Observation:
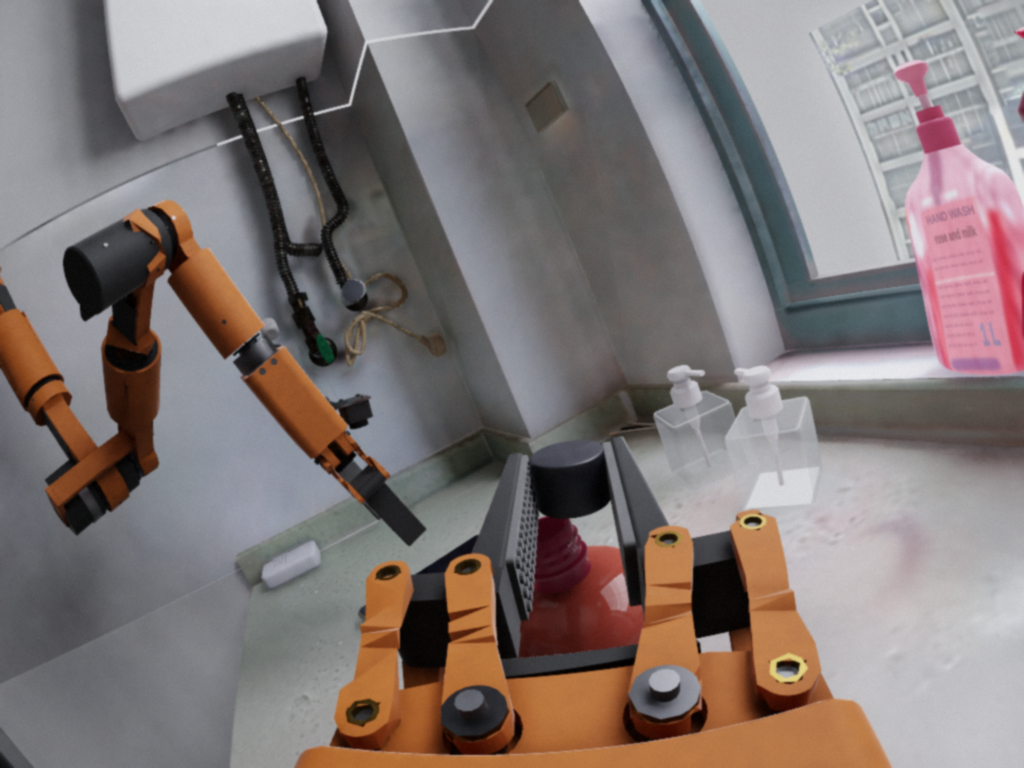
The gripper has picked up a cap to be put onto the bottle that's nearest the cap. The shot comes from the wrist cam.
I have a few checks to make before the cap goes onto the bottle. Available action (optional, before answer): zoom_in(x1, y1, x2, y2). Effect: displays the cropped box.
zoom_in(470, 360, 720, 610)
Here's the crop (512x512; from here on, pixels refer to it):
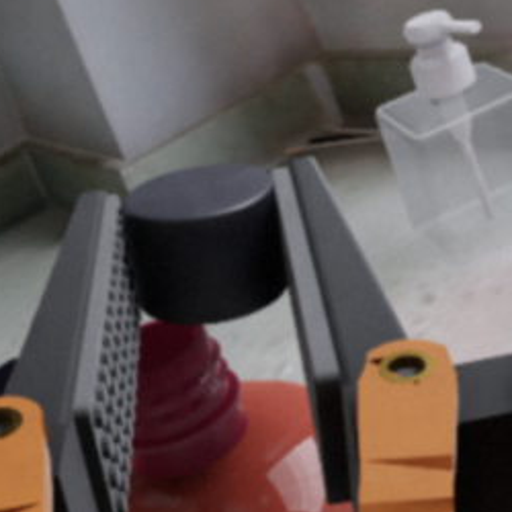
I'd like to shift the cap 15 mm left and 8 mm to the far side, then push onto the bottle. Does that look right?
No. Swing the cap's top 12 degrees left, pivoting on its lower end. Then make that move, and slide it straight on.
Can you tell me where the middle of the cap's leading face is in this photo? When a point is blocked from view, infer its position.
(214, 290)
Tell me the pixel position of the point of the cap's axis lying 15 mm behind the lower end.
(200, 209)
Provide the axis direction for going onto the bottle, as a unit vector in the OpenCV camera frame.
[0.38, 0.91, 0.16]
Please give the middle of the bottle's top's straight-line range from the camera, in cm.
18.9 cm
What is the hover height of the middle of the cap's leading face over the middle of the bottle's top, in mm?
9 mm
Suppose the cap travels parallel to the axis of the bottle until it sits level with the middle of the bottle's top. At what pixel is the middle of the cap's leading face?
(232, 334)
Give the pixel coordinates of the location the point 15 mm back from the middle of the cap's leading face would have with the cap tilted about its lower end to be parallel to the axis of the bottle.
(183, 214)
